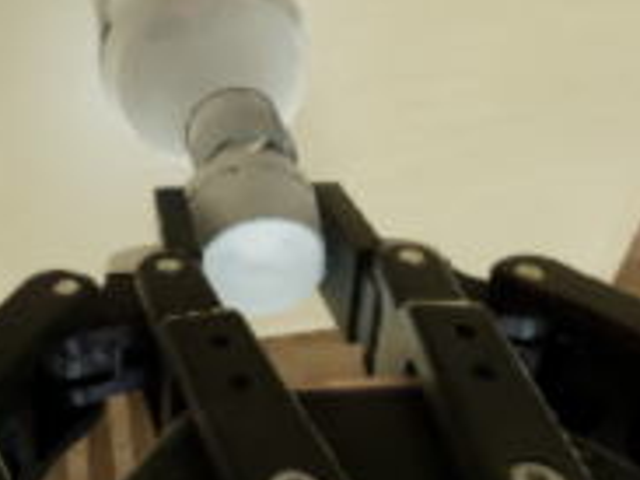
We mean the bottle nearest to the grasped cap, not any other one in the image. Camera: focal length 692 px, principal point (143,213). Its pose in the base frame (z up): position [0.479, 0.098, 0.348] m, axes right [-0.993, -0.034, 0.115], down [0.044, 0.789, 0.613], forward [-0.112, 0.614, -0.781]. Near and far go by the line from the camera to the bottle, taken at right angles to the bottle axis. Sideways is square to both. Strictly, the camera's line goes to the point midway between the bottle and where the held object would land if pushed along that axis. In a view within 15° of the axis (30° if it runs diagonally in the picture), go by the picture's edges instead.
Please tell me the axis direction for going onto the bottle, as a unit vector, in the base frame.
[0.00, 0.00, -1.00]

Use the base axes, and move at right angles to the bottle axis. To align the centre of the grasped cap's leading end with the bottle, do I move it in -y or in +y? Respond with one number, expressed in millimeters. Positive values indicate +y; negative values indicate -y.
-1.1

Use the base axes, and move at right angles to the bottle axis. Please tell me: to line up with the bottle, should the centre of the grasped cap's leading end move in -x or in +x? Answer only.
-x

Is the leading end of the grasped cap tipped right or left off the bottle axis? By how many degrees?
right, 4°

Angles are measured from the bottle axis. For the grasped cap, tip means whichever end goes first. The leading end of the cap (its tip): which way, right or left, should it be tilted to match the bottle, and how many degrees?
Left, 4°

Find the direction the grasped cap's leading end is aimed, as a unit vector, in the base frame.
[-0.08, 0.00, -1.00]
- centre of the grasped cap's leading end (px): (244,205)
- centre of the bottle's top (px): (249,173)
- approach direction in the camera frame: [-0.12, -0.61, 0.78]
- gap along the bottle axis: 11.8 mm
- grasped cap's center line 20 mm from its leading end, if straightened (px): (265,260)
